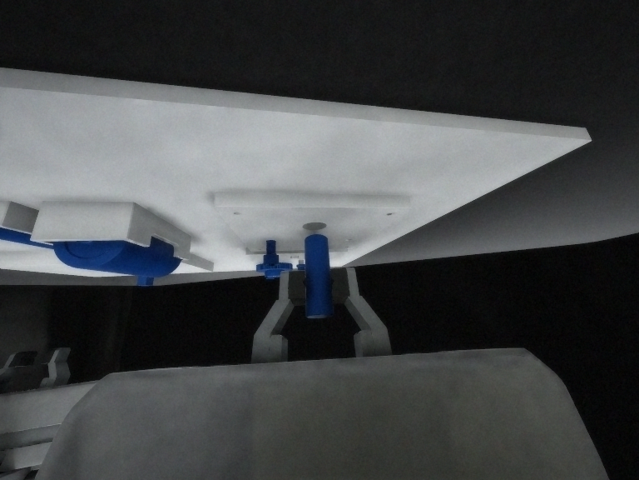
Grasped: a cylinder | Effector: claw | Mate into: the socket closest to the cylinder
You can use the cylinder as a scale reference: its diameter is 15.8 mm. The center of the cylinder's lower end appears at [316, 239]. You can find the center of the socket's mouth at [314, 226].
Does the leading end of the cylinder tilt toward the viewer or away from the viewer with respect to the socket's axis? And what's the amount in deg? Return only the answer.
13° away

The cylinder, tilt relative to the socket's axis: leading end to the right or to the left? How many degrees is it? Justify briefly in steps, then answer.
Leading end at [316, 239]
30 mm back along its center line: [318, 283]
If it were straight, that would be at [318, 284]
The difference has a component of 0.5 px to the left
At about 1.6 px/mm, that's 0.5 / 1.6 = 0.3 mm
Its back end leans asin(0.3 / 30) = 1° that way, so its leading end points to the right
Answer: 1° right
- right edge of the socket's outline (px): [326, 225]
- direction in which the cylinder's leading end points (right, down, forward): [-0.05, -0.88, 0.47]
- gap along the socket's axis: 9.7 mm
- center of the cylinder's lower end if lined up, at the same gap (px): [315, 239]
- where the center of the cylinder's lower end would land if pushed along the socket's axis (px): [315, 226]
